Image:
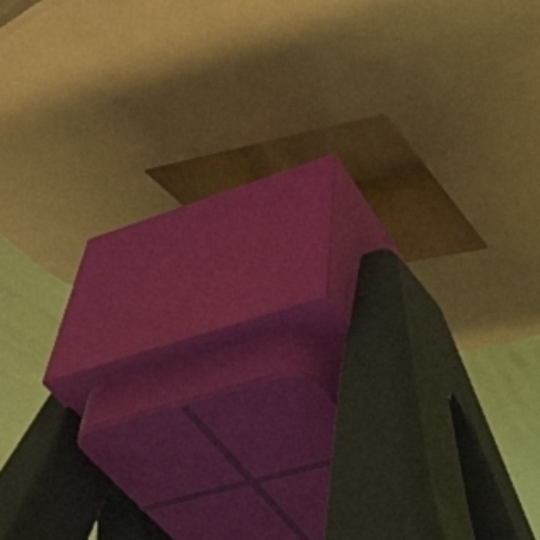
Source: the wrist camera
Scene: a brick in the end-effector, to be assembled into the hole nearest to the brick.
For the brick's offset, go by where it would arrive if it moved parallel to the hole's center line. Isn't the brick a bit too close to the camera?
Yes
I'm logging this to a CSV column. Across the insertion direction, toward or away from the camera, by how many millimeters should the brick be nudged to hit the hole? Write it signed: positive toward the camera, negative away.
-2.3
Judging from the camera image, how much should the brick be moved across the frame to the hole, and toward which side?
4.8 mm toward the right
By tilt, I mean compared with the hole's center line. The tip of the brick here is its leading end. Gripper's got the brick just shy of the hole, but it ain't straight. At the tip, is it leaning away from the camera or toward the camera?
Away
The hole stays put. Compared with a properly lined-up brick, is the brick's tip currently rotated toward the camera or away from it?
The tip is rotated 15° away from the camera.
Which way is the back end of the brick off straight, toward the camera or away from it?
Toward the camera, by 15°.
